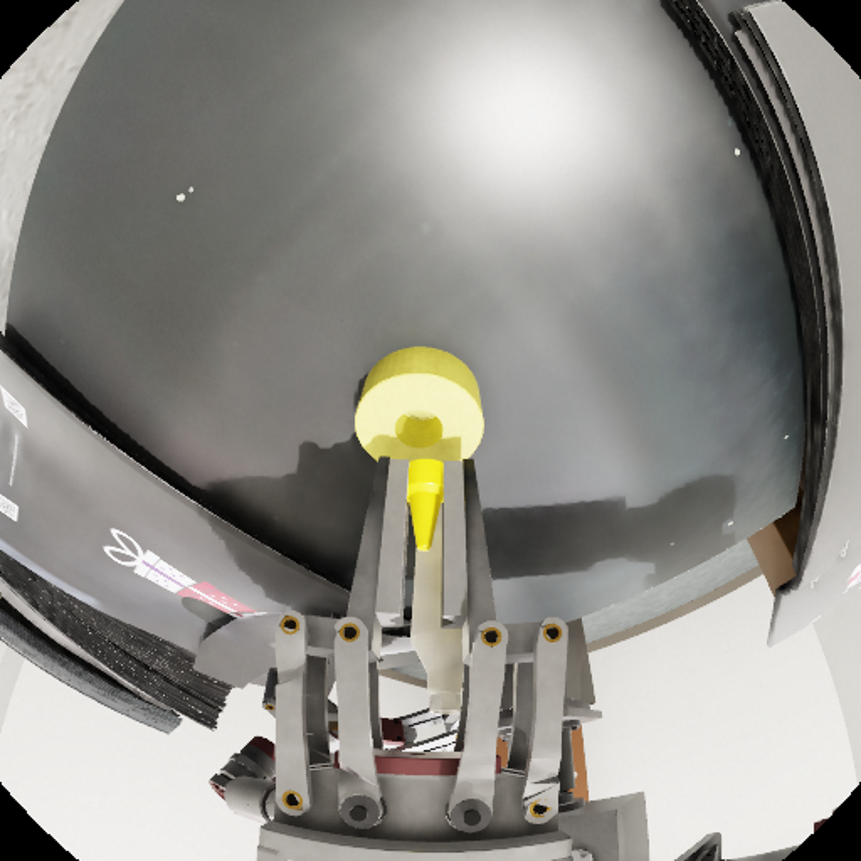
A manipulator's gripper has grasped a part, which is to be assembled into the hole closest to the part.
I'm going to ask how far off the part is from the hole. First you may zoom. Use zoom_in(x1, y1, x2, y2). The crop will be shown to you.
zoom_in(310, 370, 550, 610)
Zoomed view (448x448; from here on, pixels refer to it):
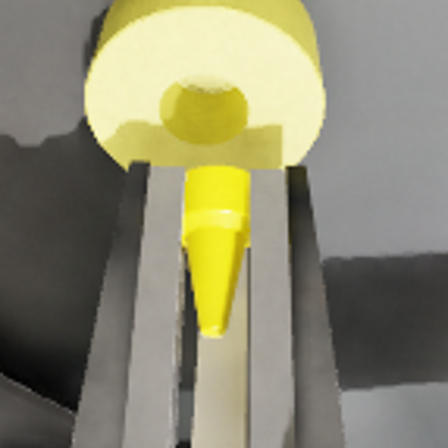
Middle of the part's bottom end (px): [217, 187]
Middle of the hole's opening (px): [203, 111]
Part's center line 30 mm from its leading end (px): [214, 315]
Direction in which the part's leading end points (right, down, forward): [0.02, -0.80, 0.60]
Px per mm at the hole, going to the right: 4.3
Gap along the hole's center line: 0.0166 m
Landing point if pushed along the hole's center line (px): [219, 138]
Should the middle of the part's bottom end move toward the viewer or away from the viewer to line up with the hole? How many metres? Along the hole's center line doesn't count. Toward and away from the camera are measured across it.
Toward, 0.0079 m
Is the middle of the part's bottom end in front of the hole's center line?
No
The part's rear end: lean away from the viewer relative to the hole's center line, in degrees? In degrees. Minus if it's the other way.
14
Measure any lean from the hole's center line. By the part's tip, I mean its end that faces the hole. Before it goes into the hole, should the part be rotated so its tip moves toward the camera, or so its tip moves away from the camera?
It should be rotated so its tip moves away from the camera.
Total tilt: 14 degrees
